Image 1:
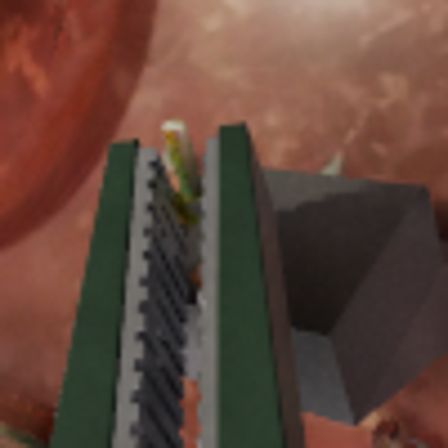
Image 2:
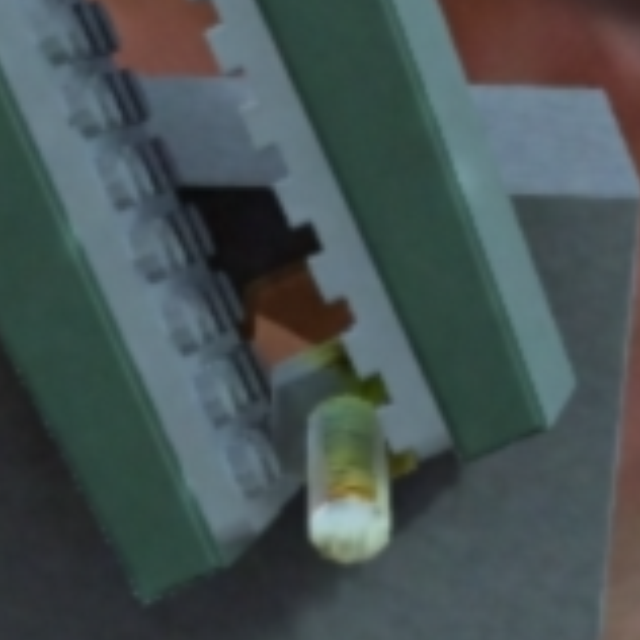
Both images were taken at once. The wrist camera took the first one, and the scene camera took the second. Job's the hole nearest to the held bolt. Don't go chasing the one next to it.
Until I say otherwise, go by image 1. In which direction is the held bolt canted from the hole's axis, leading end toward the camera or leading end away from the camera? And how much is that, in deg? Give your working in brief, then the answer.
If it were straight, the held bolt would be seen about 58° from end-on
It's seen about 56° from end-on
Its tail end leans 58 - 56 = 2° toward the camera, so its leading end points away from the camera
Final answer: away, 2°

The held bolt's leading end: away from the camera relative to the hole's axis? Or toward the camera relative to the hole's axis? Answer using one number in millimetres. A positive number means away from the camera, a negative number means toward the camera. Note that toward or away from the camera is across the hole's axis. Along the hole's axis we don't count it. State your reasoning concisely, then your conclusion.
Image 1: leading end at x=199, y=212, hole at x=222, y=272
Image 2: leading end at x=343, y=403, hole at x=336, y=334
Let g be the gap along the axis, d the offset away from image 1's camera, and s the offset to the right in image 1
s ≈ -0.5 mm
In image 1 it looks 10.4 mm out along the axis: 0.81 g + 0.59 d = 10.4
In image 2 it looks 3.7 mm out along the axis: 0.37 g + 0.8 d + 0.47 s = 3.7
Solving: g = 14.0 mm, d = -1.5 mm
Final answer: -1.5
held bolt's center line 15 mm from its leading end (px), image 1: x=174, y=138
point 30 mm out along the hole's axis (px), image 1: x=174, y=127
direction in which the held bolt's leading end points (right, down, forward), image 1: [0.26, 0.87, 0.42]
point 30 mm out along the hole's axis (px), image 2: x=379, y=548
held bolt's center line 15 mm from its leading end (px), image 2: x=361, y=508
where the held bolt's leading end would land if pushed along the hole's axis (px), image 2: x=325, y=309
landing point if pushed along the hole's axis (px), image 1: x=221, y=278

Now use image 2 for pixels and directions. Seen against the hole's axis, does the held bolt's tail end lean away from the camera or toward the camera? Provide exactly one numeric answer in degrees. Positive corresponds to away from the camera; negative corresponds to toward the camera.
-1
